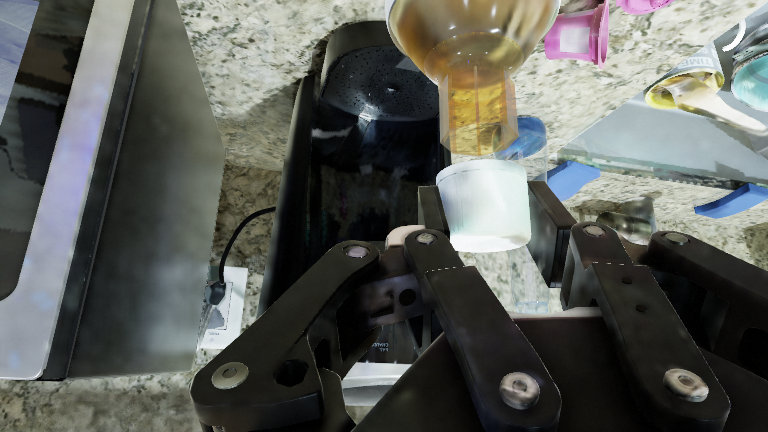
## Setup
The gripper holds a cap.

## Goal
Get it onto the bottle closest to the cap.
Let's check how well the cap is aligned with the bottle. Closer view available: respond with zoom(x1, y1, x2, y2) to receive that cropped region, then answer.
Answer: zoom(360, 90, 580, 310)
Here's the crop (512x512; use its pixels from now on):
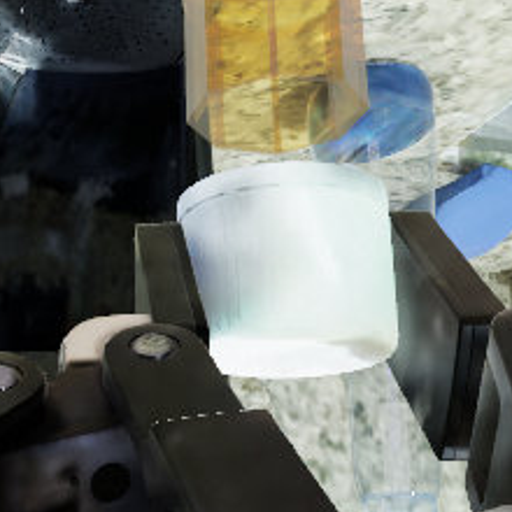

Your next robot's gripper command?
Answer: Move the cap 8 mm to the near side. Then guide it straight on.
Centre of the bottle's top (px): [276, 115]
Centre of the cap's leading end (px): [279, 202]
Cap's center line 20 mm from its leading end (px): [284, 326]
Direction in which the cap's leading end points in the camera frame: [0.03, -0.95, 0.30]
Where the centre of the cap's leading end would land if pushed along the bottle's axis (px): [276, 139]
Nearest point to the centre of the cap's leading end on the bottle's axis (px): [279, 180]
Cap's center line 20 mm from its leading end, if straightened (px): [285, 326]
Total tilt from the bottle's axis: 1°
